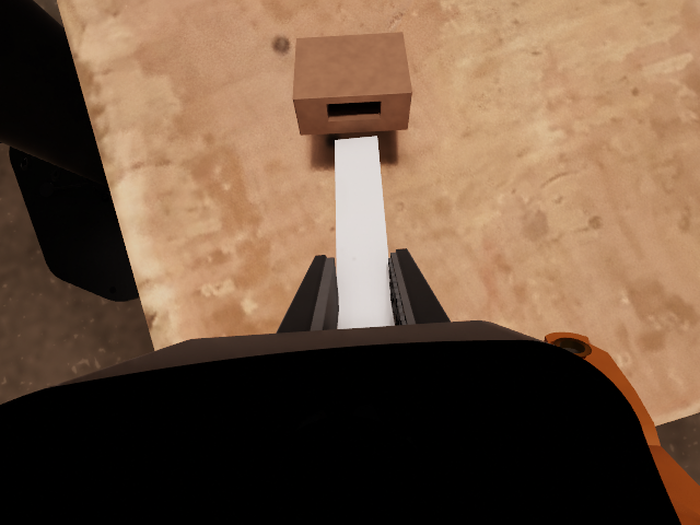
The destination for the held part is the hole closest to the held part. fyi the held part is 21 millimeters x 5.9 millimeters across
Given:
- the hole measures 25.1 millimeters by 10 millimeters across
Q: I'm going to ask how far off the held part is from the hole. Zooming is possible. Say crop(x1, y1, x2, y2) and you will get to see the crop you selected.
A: crop(230, 60, 440, 270)
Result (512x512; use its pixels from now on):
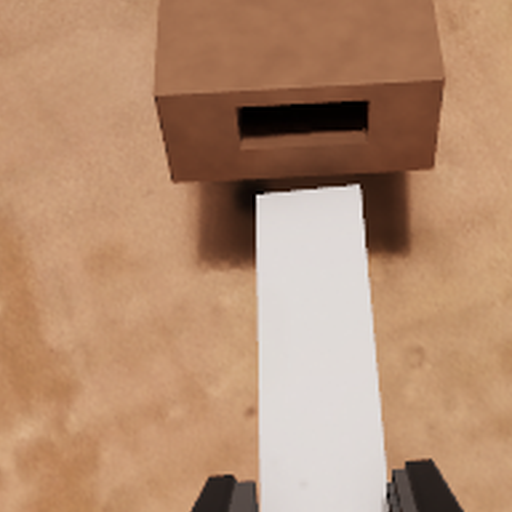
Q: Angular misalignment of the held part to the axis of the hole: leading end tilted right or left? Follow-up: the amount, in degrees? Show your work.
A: Leading end at (309, 201)
50 mm back along its center line: (319, 403)
If it were straight, that would be at (319, 406)
The difference has a component of 0.5 px right
At about 5.61 px/mm, that's 0.5 / 5.61 = 0.1 mm
Its back end leans asin(0.1 / 50) = 0° that way
Answer: 0°
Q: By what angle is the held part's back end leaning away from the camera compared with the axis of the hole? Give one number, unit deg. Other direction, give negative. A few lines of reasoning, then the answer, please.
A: Leading end at (309, 201)
50 mm back along its center line: (319, 403)
If it were straight, that would be at (319, 406)
The difference has a component of 2.9 px towards the camera
At about 3.07 px/mm, that's 2.9 / 3.07 = 0.9 mm
Its back end leans asin(0.9 / 50) = 1° that way, so its leading end points away from the camera
Answer: -1
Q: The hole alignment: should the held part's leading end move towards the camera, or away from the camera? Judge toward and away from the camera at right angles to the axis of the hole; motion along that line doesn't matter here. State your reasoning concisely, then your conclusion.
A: Leading end at (309, 201), hole at (303, 125)
Gap along the axis ≈ 4.5 mm
Pushed straight in, it lands at (308, 185)
Its miss has a component of 59.6 px away from the camera
Scale that way ≈ 3.98 px/mm
Offset = 59.6 / 3.98 = 15.0 mm
Answer: towards
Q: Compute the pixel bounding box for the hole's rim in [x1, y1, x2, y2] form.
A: [235, 100, 369, 149]
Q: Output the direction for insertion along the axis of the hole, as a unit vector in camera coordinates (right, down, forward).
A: [-0.03, -0.89, 0.46]
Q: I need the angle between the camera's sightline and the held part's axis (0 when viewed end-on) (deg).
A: 43
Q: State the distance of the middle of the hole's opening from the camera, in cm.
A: 18.7 cm
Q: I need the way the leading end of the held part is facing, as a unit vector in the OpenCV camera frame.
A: [-0.03, -0.88, 0.48]
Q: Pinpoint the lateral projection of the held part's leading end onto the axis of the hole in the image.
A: (304, 142)
